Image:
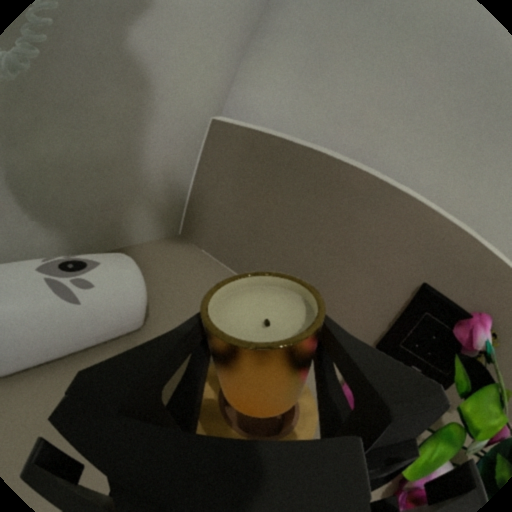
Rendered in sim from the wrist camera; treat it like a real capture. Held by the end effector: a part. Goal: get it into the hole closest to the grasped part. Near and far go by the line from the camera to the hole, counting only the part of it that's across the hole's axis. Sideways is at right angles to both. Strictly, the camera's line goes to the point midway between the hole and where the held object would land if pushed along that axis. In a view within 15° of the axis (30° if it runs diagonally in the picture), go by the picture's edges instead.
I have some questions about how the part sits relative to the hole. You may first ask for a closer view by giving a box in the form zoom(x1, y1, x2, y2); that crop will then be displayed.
zoom(160, 280, 380, 500)
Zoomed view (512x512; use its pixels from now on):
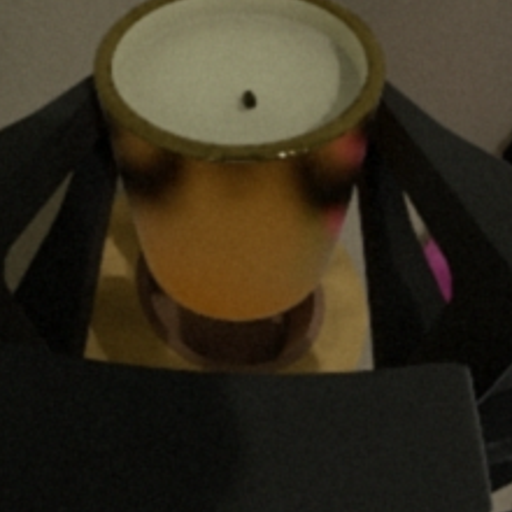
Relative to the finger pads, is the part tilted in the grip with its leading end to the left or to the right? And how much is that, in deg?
Right, 1°
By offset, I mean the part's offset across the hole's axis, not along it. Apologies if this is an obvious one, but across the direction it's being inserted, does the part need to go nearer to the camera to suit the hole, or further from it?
further
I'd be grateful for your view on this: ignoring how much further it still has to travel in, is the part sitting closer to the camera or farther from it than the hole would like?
closer
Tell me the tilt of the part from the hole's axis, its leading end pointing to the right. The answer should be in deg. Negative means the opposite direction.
18
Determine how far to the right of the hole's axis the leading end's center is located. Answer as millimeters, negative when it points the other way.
-6.6
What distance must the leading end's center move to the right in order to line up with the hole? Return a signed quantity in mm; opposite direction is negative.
6.6
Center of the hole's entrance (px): (234, 286)
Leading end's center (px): (238, 243)
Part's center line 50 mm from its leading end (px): (239, 101)
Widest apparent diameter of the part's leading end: 184 px
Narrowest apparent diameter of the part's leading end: 146 px
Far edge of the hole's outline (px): (274, 234)
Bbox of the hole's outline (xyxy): [148, 215, 314, 365]
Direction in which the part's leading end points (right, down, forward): [0.02, 0.90, 0.43]
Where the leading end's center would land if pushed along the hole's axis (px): (208, 282)
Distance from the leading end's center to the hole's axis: 7.9 mm
